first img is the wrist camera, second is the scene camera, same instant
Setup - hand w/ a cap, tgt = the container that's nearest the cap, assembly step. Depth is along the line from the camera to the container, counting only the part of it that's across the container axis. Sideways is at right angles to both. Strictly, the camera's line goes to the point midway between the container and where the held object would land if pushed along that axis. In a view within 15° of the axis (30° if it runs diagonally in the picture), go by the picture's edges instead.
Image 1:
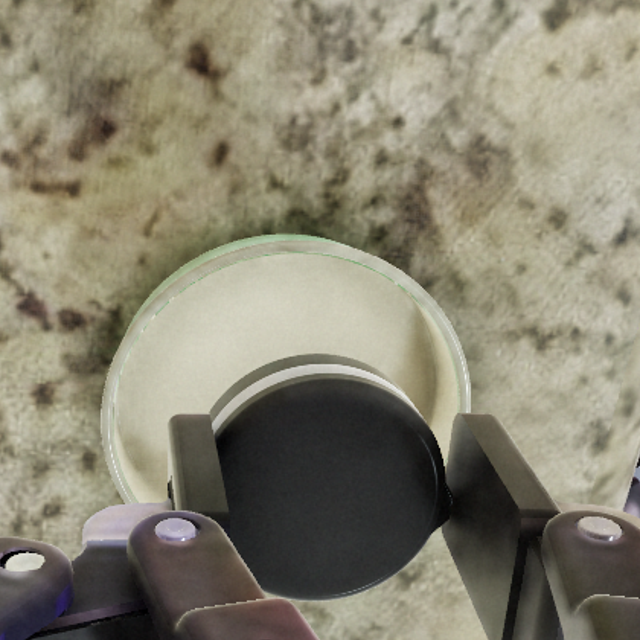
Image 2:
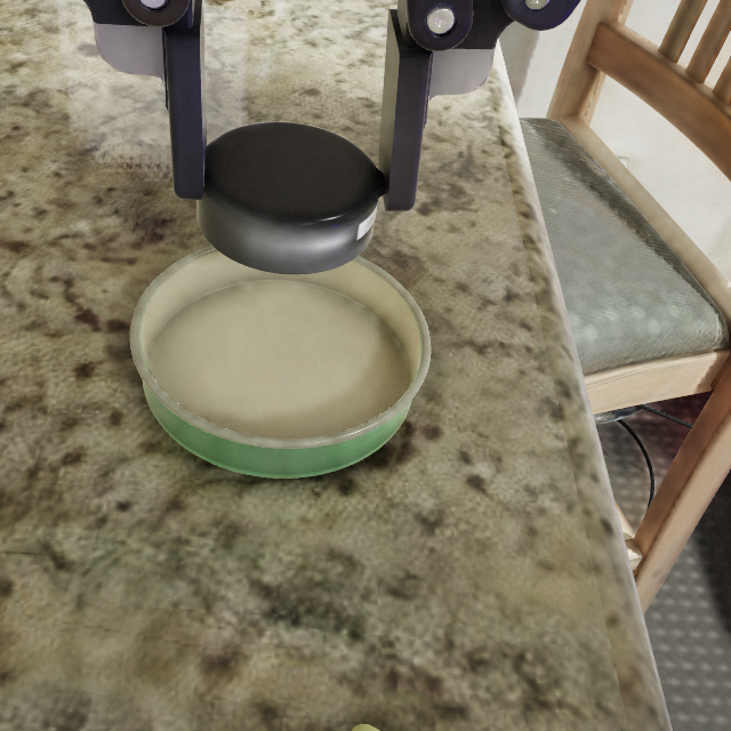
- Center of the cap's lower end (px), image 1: [307, 462]
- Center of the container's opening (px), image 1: [286, 423]
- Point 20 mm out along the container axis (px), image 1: [303, 467]
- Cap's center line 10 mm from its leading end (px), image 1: [319, 488]
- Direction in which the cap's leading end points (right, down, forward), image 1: [-0.02, -0.37, 0.93]
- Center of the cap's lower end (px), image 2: [286, 219]
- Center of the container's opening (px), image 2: [284, 327]
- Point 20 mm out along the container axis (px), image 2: [288, 265]
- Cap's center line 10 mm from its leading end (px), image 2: [289, 182]
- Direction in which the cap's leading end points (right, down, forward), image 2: [-0.13, 0.70, 0.70]
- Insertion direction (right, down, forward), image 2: [-0.12, 0.69, 0.71]
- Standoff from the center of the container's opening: 29 mm
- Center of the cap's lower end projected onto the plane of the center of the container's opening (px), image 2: [279, 312]
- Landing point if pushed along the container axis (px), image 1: [282, 398]

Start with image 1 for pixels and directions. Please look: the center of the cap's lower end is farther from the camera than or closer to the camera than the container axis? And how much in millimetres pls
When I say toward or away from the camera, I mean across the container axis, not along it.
Closer, 5 mm

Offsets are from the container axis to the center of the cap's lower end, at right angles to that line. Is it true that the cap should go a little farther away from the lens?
Yes

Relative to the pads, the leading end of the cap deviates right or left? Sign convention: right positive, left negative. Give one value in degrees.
-1

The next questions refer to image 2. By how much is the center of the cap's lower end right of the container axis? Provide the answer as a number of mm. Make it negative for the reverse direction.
-1

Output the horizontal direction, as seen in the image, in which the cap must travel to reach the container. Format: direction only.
right
